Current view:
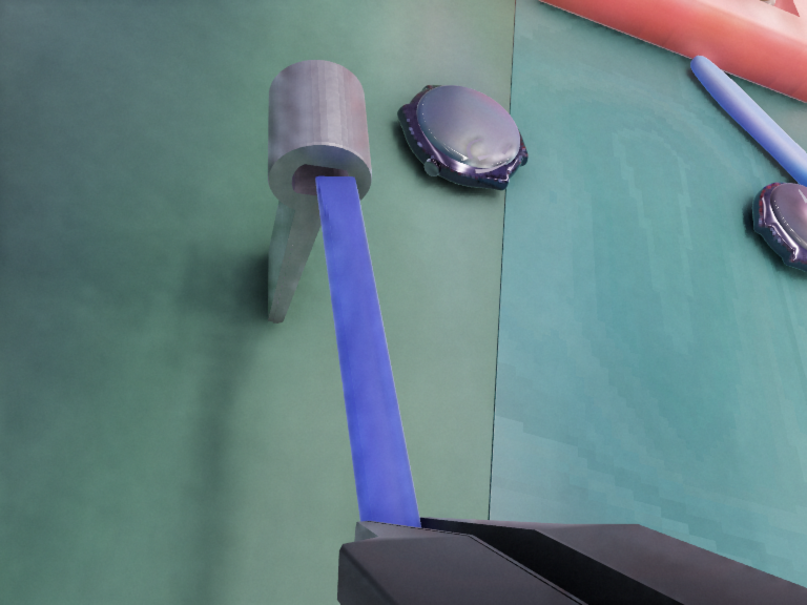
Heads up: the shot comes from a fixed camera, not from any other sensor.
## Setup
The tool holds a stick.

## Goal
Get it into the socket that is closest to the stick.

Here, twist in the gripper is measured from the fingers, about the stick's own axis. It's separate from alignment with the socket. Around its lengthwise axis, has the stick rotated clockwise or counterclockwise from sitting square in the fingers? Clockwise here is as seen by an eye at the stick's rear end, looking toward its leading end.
Counterclockwise

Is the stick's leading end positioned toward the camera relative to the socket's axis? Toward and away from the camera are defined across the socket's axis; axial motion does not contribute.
Yes

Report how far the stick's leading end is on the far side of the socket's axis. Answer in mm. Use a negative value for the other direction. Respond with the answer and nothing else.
-4.4

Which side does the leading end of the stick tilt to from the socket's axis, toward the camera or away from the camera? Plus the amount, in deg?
Away, 8°

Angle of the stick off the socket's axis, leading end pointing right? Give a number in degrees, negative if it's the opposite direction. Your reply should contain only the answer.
-4

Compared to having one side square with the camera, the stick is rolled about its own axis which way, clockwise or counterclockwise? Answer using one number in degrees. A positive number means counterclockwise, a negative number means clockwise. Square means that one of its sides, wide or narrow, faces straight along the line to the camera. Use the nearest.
-11
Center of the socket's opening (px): (320, 181)
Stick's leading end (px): (335, 177)
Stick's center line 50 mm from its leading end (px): (367, 378)
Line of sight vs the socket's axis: 48°
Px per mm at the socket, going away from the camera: 3.2
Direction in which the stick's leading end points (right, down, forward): [-0.17, -0.77, 0.62]
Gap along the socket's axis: 2.9 mm
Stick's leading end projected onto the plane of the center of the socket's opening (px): (334, 167)
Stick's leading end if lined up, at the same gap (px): (320, 191)
